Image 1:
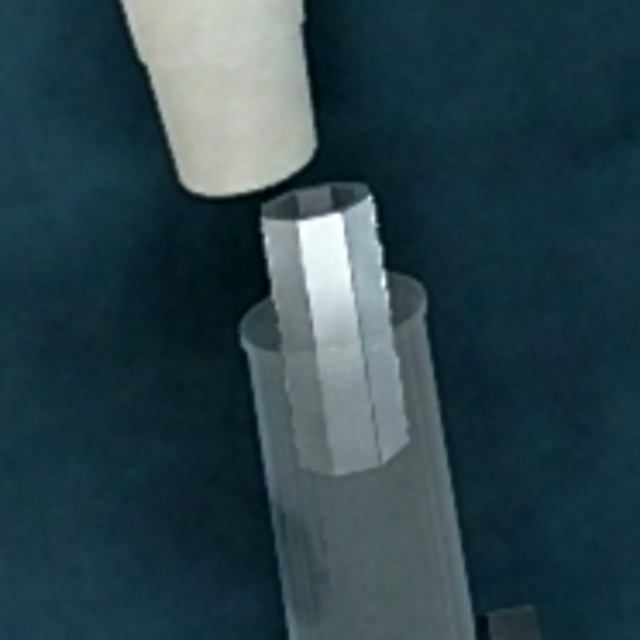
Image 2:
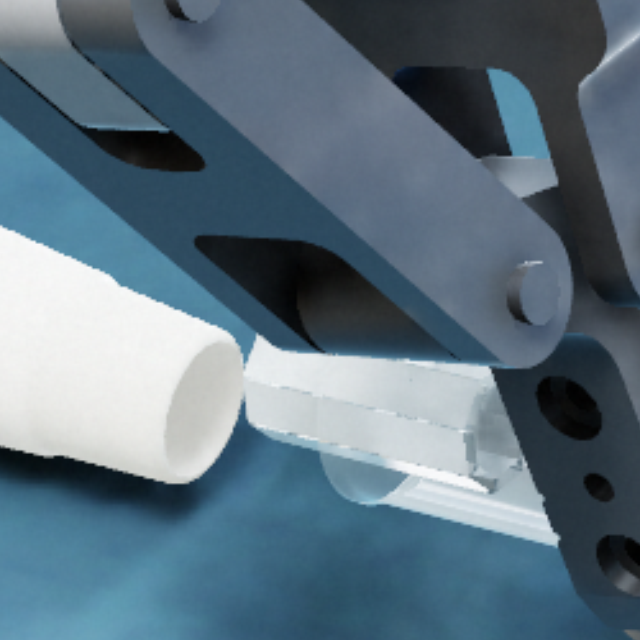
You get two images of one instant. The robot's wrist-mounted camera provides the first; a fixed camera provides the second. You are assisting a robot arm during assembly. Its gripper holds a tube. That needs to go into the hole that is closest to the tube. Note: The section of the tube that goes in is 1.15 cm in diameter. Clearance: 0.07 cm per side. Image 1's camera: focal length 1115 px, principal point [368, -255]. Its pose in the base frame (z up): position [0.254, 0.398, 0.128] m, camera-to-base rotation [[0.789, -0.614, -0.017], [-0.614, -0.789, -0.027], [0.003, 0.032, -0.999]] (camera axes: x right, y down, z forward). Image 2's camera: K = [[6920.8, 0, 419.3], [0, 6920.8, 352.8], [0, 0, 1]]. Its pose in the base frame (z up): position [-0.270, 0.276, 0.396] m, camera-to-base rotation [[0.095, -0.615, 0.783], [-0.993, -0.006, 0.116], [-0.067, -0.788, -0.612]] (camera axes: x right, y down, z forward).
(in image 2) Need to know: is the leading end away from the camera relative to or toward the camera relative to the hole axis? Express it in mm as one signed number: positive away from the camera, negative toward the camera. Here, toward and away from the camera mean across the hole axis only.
+3.5
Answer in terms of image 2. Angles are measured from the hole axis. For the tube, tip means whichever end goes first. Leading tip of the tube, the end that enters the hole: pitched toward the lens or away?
Away
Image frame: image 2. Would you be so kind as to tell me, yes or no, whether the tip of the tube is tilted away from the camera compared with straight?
Yes
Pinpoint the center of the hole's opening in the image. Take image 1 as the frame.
[249, 165]
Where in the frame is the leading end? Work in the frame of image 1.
[315, 200]
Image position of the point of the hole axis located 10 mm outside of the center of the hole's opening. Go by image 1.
[268, 255]
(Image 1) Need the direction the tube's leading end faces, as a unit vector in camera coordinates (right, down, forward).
[-0.16, -0.98, 0.10]
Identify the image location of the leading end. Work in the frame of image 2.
[282, 373]
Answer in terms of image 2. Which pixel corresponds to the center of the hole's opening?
[203, 409]
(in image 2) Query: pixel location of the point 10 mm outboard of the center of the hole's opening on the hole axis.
[296, 440]
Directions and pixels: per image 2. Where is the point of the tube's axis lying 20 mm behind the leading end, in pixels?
[462, 416]
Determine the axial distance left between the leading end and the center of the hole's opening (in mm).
4.6 mm
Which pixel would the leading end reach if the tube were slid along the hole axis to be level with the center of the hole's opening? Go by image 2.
[240, 358]
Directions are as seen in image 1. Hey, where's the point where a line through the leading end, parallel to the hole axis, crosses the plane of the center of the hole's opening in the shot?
[306, 158]
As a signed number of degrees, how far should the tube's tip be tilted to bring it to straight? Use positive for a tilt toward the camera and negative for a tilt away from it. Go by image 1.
+8°
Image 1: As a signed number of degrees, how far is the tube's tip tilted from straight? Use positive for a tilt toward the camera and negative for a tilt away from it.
-8°
